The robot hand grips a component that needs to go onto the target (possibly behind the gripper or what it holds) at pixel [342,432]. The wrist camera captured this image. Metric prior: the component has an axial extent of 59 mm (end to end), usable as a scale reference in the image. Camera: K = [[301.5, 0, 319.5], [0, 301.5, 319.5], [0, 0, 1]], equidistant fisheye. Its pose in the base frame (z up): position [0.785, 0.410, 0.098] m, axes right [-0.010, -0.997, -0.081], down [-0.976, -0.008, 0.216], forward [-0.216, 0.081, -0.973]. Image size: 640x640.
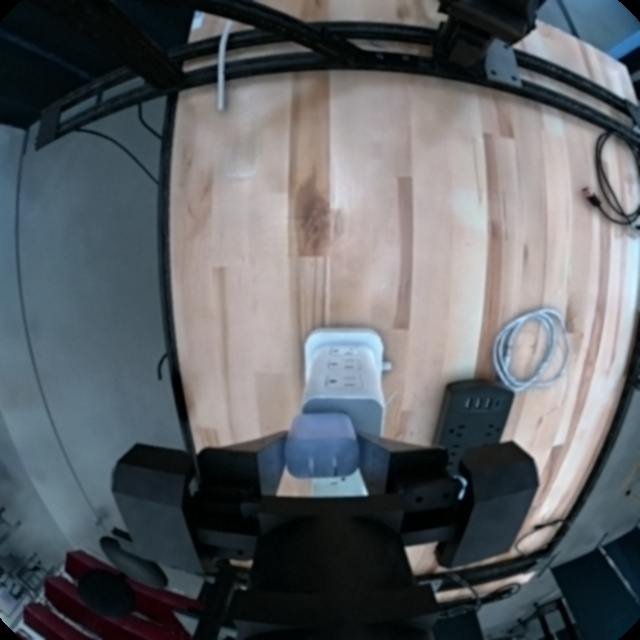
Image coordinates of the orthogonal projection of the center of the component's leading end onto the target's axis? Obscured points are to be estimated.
(341, 437)
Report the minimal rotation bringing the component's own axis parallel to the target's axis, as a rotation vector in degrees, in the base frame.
[-6, -11, 0]
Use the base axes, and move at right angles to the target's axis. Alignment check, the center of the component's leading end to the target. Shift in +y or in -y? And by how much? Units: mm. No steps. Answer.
-y, 14.8 mm
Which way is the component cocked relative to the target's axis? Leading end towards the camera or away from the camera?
away
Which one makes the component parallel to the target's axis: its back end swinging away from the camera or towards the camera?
away
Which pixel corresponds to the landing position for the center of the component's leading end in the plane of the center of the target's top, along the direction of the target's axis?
(321, 425)
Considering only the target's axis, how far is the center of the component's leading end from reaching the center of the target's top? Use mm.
7.1 mm
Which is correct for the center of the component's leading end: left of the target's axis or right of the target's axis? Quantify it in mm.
left, 15.1 mm
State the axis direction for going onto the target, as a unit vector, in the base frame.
[0.00, 0.00, -1.00]
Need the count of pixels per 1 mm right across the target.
1.4
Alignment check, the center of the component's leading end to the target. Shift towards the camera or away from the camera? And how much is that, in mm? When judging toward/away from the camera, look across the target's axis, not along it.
away, 4.6 mm
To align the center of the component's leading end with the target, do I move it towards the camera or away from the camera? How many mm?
away, 4.6 mm
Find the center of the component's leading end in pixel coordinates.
(321, 431)
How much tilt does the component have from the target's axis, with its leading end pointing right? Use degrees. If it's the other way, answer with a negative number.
-5
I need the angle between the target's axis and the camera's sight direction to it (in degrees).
34°
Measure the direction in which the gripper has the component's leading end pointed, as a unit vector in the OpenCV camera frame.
[-0.02, -0.03, 1.00]
